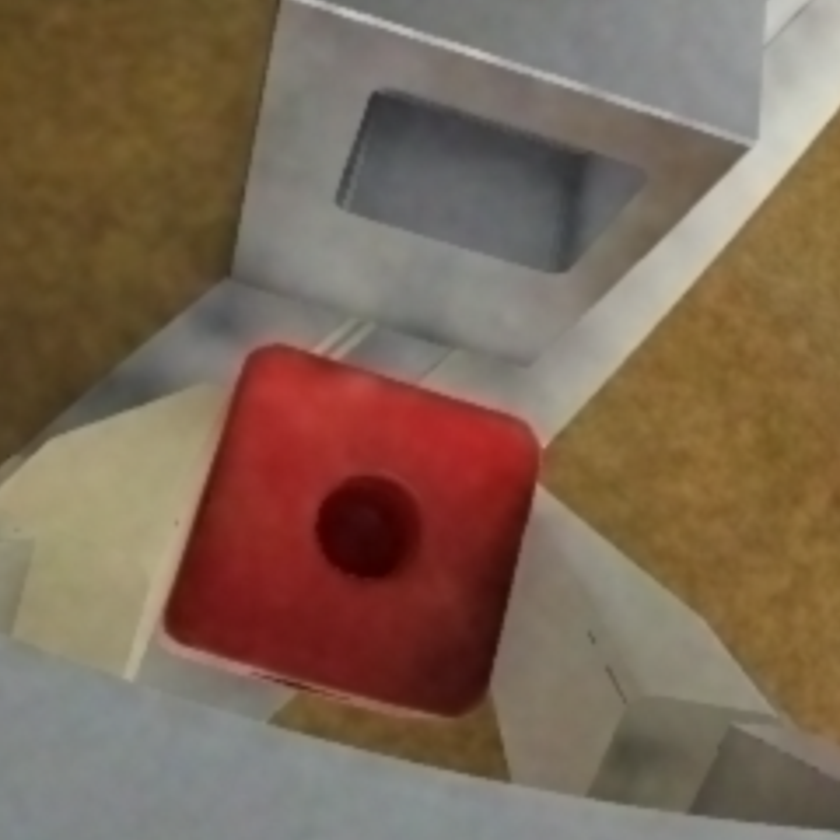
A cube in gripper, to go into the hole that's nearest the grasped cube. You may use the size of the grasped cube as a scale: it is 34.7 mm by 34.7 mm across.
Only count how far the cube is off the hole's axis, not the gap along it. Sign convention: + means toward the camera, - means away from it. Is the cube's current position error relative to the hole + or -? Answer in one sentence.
The error is -.

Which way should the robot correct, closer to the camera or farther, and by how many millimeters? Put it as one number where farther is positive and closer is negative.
-3.7 mm

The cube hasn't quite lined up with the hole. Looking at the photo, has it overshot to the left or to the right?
It has overshot to the left.

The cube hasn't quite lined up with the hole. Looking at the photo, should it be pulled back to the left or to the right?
It should be pulled back to the right.
